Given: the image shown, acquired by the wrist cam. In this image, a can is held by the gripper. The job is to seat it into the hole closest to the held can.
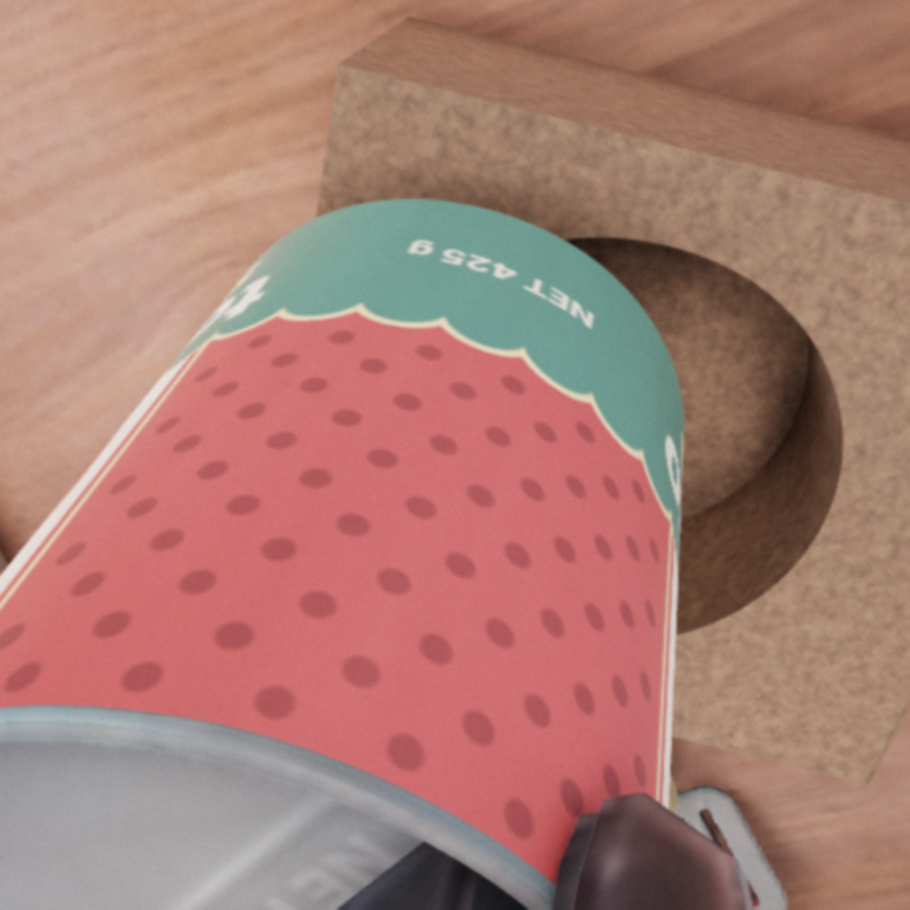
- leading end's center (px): (443, 417)
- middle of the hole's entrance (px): (603, 458)
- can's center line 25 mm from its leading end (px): (399, 535)
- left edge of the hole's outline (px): (377, 417)
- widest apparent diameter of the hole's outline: 466 px
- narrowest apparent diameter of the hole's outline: 402 px
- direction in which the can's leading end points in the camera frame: [0.17, -0.54, 0.82]
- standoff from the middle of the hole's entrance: 6 mm
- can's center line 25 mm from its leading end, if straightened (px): (410, 515)
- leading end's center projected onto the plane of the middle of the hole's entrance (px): (449, 399)
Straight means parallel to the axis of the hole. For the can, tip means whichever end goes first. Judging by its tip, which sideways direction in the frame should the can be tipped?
Left
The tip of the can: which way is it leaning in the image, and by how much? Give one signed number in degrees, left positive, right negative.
-2°
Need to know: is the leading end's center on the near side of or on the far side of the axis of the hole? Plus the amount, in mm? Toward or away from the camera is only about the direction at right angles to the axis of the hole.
5 mm to the near side
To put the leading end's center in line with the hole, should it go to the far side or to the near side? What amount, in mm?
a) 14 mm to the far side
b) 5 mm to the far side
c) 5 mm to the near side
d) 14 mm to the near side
b
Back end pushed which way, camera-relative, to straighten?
Toward the camera.
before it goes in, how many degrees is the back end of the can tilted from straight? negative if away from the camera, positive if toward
-7°
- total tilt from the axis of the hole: 8°
